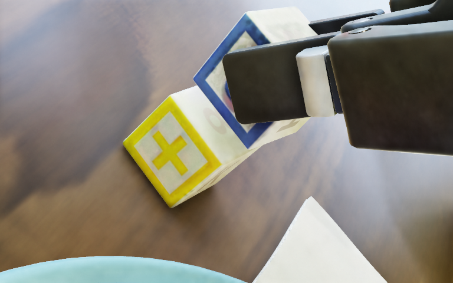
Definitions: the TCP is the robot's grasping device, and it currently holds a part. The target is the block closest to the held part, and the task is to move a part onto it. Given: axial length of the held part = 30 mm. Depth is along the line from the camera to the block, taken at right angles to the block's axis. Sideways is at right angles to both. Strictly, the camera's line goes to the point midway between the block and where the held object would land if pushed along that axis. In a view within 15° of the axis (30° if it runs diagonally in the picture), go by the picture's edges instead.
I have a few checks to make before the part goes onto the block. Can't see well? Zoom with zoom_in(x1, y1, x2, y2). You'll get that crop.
zoom_in(120, 40, 330, 250)
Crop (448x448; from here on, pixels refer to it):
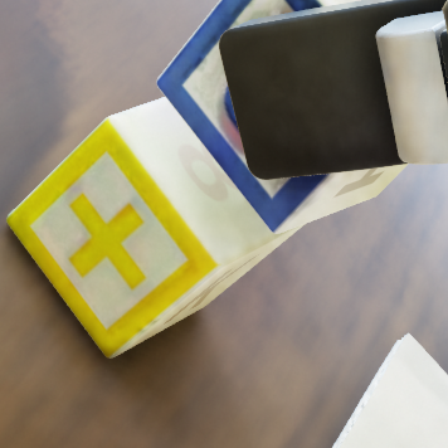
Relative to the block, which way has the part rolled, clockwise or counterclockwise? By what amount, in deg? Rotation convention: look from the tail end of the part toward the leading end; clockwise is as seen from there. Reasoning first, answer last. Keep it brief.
Across its leading end, its midline runs from (209, 69) to (327, 218)
Matched to the block, that would run from (202, 71) to (333, 215)
So it's rolled about 6° clockwise
Answer: Clockwise, 6°
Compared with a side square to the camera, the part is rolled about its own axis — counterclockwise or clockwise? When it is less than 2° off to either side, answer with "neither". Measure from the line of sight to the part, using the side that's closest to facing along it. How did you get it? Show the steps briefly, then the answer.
Across its leading end, its midline runs from (209, 69) to (327, 218)
Square to the camera, that would run from (193, 77) to (340, 208)
So it's rolled about 18° clockwise
Answer: Clockwise
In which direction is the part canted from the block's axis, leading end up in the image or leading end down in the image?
Down
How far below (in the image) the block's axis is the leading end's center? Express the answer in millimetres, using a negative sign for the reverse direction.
2.5
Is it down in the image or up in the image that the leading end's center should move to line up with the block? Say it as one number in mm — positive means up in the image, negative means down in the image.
2.5
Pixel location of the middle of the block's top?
(215, 167)
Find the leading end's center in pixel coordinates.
(267, 142)
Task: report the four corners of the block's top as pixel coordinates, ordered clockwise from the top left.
(107, 114), (207, 75), (314, 216), (223, 270)
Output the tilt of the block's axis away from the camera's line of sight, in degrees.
56°
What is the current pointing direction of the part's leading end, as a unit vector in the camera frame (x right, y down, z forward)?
[-0.56, 0.61, 0.56]
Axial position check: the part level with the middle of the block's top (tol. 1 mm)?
No
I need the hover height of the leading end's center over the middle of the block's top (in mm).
10.4 mm
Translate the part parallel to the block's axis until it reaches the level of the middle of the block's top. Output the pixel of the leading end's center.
(225, 180)
